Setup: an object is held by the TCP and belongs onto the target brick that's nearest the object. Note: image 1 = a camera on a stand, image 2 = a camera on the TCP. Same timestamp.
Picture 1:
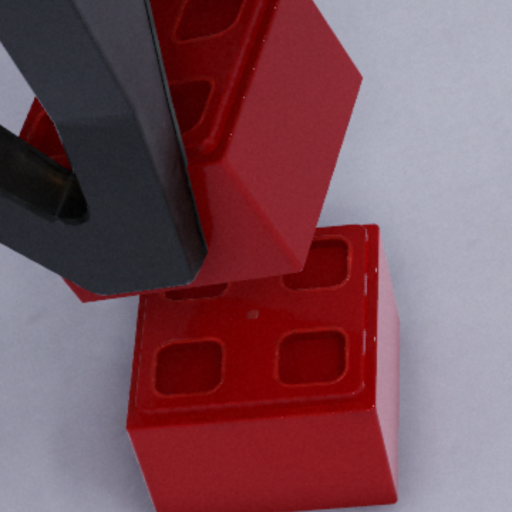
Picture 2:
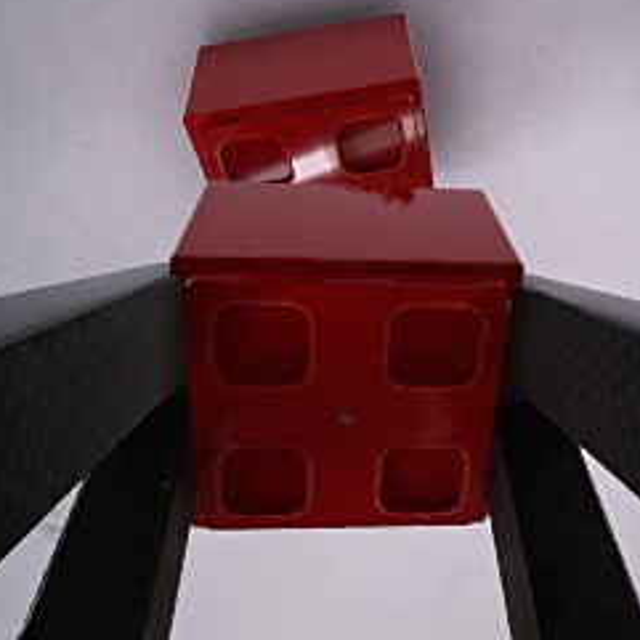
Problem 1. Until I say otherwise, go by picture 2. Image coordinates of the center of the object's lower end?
(344, 307)

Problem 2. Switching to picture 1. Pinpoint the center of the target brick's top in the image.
(252, 313)

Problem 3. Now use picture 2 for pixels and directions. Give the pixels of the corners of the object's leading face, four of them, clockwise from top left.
(204, 180), (486, 189), (459, 412), (217, 413)

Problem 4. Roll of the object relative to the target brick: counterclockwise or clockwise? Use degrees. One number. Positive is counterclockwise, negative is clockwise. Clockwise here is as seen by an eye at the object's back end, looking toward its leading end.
-13

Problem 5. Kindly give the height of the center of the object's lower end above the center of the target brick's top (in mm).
20.7 mm

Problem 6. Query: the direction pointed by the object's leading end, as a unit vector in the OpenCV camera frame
[-0.09, -0.43, 0.90]

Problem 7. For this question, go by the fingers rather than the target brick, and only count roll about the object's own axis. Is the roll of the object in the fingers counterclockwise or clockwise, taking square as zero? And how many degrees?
0°

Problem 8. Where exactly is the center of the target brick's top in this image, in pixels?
(325, 200)

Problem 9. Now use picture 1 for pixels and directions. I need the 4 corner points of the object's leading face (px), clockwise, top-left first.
(151, 114), (365, 75), (303, 273), (79, 304)

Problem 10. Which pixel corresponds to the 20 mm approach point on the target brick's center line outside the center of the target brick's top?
(221, 204)

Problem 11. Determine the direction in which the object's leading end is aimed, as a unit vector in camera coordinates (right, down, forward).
[0.45, 0.63, 0.63]

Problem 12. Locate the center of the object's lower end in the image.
(223, 189)

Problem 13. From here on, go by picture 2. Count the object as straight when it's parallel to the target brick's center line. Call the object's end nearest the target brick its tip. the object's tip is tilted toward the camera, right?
no

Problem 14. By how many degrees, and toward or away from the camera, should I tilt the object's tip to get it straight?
18 degrees, toward the camera.

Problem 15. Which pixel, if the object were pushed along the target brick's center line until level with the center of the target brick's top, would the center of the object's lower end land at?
(338, 199)

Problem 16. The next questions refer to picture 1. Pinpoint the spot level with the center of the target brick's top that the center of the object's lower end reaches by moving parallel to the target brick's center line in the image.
(254, 302)

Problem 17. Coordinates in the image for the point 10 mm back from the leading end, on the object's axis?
(182, 133)

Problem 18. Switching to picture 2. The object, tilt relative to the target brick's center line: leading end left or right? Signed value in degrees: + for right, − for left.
1

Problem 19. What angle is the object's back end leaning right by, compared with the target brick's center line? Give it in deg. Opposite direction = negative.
-1
